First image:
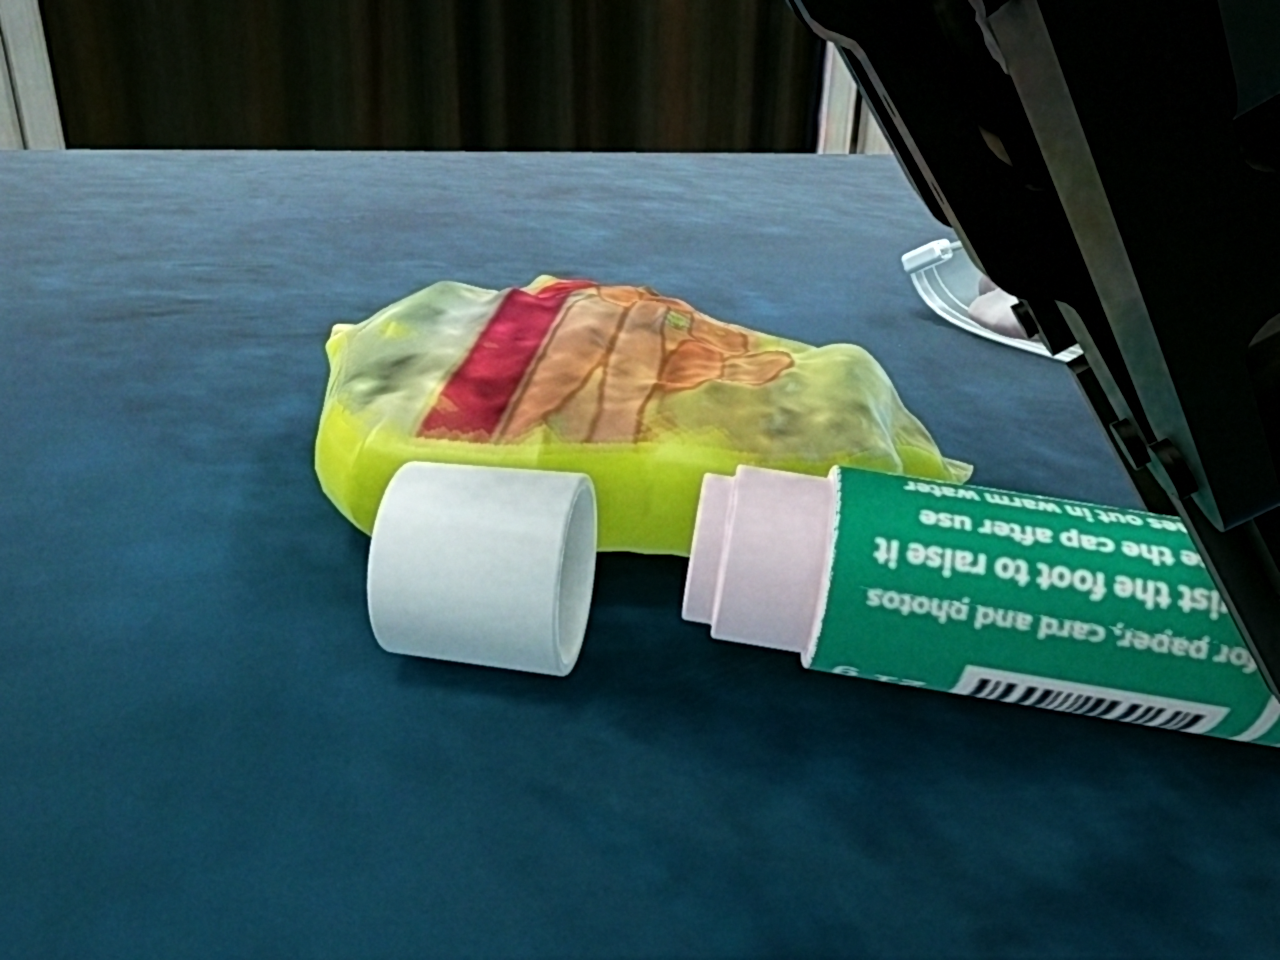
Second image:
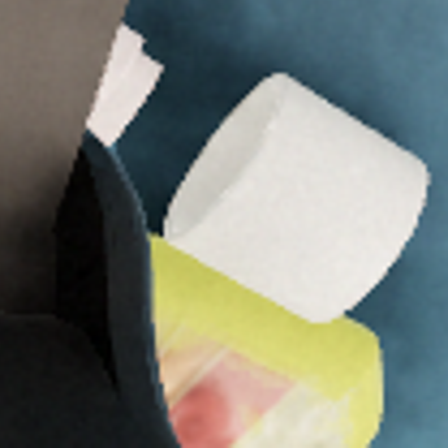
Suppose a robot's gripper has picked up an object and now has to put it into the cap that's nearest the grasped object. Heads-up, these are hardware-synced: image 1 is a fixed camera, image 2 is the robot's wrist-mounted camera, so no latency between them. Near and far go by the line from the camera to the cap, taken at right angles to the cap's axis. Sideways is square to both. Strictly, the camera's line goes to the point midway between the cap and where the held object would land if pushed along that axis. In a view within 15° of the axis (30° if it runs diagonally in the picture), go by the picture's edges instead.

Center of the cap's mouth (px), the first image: (578, 574)
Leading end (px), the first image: (693, 545)
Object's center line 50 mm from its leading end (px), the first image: (1088, 608)
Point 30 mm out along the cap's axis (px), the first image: (809, 598)
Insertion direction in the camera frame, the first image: [-0.99, -0.09, 0.13]
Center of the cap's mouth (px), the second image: (223, 156)
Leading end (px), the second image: (117, 127)
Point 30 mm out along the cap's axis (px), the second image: (35, 36)
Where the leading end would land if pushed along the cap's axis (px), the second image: (211, 185)
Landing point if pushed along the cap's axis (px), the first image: (581, 534)
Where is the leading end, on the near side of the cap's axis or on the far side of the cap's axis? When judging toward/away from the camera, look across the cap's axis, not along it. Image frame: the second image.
Near side
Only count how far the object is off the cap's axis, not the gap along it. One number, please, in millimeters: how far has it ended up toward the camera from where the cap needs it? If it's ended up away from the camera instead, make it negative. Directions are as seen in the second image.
+3 mm
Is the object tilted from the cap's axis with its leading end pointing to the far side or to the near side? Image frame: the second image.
Near side
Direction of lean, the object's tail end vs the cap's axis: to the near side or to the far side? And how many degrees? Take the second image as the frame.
Far side, 5 deg
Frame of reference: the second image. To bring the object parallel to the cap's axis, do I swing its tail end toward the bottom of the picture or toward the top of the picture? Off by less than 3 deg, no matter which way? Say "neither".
neither
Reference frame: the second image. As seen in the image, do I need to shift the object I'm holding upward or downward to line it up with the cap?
upward
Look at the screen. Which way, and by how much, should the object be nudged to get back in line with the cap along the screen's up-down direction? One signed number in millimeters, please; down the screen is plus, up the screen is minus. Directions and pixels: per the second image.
-4 mm
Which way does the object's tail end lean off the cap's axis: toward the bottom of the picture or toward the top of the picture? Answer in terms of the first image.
Down
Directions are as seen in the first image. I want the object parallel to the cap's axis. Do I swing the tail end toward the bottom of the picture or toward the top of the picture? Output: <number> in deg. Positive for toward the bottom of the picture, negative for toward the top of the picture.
-3
